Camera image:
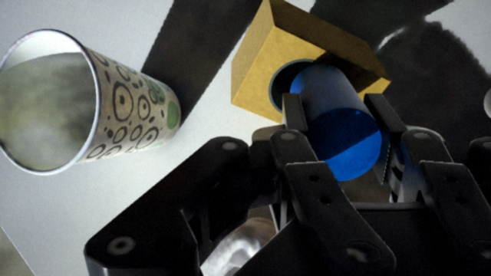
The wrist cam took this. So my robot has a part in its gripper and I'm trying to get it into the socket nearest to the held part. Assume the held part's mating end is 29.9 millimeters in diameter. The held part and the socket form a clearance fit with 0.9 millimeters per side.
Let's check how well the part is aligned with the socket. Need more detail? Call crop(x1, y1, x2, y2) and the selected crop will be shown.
crop(230, 0, 440, 210)
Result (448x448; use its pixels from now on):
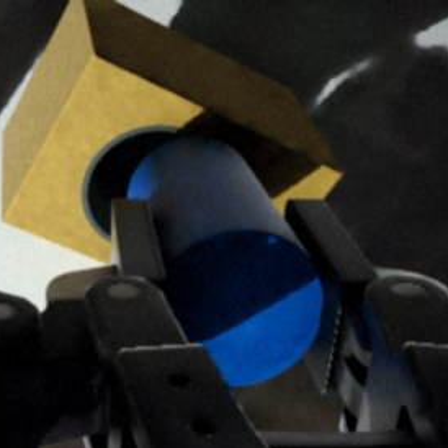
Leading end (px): (190, 198)
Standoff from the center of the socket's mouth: 3.9 mm
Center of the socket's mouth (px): (153, 192)
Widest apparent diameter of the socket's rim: 134 px
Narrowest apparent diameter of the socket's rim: 115 px

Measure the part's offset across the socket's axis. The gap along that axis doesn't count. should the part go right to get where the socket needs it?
no

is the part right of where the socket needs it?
yes
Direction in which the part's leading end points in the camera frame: [0.02, -0.43, 0.90]

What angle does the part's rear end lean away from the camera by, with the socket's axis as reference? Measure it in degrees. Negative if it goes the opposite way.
-11

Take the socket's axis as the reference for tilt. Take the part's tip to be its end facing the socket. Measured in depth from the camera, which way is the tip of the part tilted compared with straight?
Away from the camera
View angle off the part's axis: 21 degrees
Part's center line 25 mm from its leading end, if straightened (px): (210, 258)
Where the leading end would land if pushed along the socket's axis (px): (187, 189)
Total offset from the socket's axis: 8.0 mm
